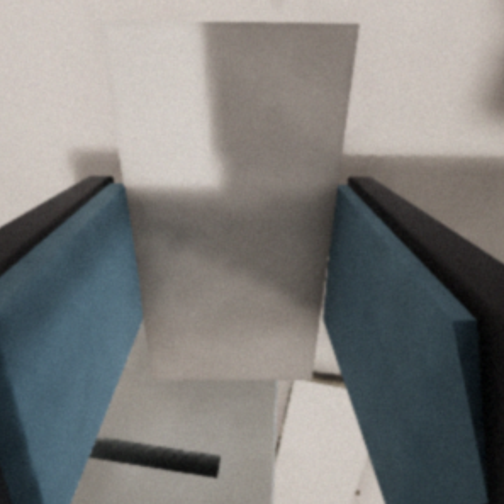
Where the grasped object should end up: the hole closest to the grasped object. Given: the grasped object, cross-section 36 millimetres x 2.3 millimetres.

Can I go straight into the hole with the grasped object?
Not yet. Swing the grasped object's tail end 4 deg to the right, pivoting on its leading end. Twist it 7 deg clockwise, as seen from its tail end. Shift the grasped object 21.4 mm to the left. Then push it straight in.

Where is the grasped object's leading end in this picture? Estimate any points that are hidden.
[232, 375]

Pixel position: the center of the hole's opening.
[140, 454]

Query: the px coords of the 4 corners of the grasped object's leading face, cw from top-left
[154, 371], [310, 371], [311, 379], [152, 380]

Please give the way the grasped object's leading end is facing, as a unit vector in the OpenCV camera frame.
[-0.01, 0.89, 0.45]

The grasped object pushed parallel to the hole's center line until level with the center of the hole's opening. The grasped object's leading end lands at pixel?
[227, 444]
